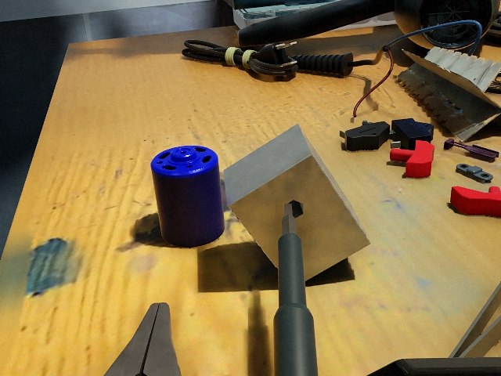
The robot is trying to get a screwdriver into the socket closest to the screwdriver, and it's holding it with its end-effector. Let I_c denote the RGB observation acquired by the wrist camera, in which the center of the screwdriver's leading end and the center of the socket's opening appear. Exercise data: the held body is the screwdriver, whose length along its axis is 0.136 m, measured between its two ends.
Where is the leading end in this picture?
(287, 204)
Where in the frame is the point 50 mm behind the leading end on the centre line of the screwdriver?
(293, 327)
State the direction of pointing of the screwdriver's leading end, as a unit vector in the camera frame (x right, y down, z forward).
[0.02, -0.60, 0.80]
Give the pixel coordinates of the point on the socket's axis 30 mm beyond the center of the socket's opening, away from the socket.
(310, 261)
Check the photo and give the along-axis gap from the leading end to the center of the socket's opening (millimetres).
2 mm
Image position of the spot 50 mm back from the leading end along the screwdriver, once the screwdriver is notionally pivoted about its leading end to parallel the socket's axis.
(317, 302)
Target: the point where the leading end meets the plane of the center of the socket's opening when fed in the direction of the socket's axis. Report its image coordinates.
(286, 201)
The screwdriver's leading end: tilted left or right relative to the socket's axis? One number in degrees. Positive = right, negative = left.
+9
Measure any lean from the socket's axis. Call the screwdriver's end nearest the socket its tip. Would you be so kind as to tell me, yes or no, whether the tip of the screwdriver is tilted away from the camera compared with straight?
No
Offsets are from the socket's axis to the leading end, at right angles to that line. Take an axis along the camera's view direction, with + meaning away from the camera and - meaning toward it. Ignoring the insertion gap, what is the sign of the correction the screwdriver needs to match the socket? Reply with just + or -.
+
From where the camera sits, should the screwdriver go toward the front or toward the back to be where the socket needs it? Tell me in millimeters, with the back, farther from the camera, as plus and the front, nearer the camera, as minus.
+4 mm
